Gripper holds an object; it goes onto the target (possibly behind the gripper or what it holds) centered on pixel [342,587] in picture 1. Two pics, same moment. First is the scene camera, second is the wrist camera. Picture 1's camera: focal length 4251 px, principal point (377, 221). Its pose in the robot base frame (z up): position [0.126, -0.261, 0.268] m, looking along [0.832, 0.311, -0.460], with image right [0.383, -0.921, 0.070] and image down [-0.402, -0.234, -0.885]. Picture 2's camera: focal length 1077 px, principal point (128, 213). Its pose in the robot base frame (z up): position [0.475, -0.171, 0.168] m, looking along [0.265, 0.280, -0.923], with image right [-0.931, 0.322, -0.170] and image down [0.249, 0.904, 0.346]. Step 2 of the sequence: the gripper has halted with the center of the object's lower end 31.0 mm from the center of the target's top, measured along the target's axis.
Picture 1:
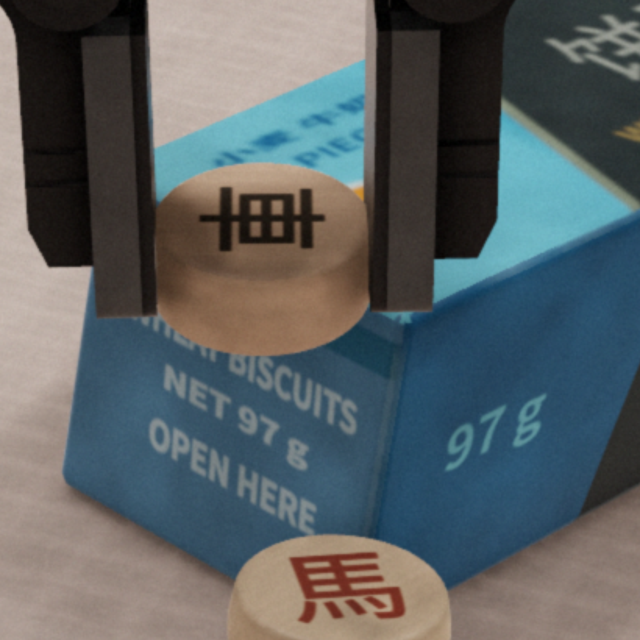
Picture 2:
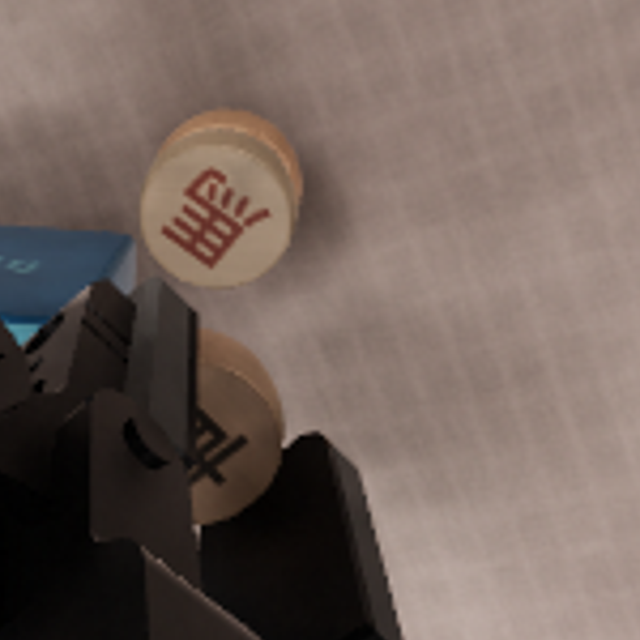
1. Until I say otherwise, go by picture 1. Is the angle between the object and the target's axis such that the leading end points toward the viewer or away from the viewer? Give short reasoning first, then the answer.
If it were straight, the object would be seen about 61° from end-on
It's seen about 55° from end-on
Its tail end leans 61 - 55 = 6° toward the viewer, so its leading end points away from the viewer
So: away
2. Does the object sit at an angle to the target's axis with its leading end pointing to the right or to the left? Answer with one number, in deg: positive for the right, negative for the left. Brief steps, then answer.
Leading end at (262, 296)
10 mm back along its center line: (261, 222)
If it were straight, that would be at (267, 217)
The difference has a component of 5.2 px to the left
At about 9.07 px/mm, that's 5.2 / 9.07 = 0.6 mm
Its tail end leans asin(0.6 / 10) = 3° that way, so its leading end points to the right
So: +3
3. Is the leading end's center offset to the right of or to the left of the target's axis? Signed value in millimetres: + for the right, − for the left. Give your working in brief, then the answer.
Leading end at (262, 296), target at (342, 587)
Gap along the axis ≈ 31.0 mm
Pushed straight on, it lands at (246, 533)
Its miss has a component of 99.2 px to the left
Scale that way ≈ 8.78 px/mm
Offset = 99.2 / 8.78 = 11.3 mm
So: -11.3
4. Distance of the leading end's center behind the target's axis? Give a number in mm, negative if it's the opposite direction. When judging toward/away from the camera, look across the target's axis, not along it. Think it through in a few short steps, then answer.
Picture 1: leading end at (262, 296), target at (342, 587)
Picture 2: leading end at (186, 405), target at (214, 220)
Let g be the gap along the axis, d the offset away from picture 1's camera, and s the offset to the right in picture 1
s ≈ -11.3 mm
In picture 1 it looks 31.5 mm out along the axis: 0.84 g + 0.53 d + 0.01 s = 31.5
In picture 2 it looks 2.9 mm across the axis (right is positive): -0.6 d - 0.8 s = 2.9
Solving: g = 31.2 mm, d = 10.2 mm
So: +10.2
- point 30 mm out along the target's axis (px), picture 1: (360, 356)
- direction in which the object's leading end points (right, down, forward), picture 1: [-0.01, 0.83, 0.55]
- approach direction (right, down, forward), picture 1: [-0.07, 0.89, 0.46]
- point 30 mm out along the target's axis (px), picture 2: (192, 300)
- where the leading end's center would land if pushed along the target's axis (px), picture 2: (209, 307)
